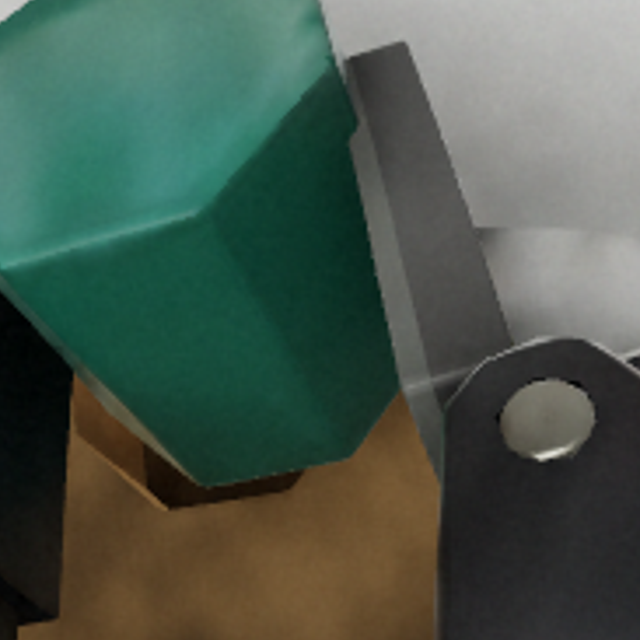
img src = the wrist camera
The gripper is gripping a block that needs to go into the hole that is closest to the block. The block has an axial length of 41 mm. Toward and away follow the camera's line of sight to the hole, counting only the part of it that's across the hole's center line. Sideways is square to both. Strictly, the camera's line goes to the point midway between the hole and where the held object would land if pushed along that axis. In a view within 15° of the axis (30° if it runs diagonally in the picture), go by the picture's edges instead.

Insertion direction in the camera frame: [0.31, 0.58, 0.75]
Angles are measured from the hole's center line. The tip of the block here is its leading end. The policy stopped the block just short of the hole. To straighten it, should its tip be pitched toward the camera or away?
Its tip should be pitched away from the camera.
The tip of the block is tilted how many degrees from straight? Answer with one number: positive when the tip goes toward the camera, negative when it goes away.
+7°
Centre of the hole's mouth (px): [202, 359]
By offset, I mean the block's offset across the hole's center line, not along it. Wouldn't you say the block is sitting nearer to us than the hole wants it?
Yes
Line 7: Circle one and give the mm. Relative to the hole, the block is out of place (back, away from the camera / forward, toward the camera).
Forward, toward the camera, 9 mm
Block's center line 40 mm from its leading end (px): [99, 75]
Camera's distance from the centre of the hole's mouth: 12.0 cm
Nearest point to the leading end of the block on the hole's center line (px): [169, 317]
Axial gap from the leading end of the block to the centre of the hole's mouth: 12 mm
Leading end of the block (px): [256, 332]
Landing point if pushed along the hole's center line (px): [283, 373]
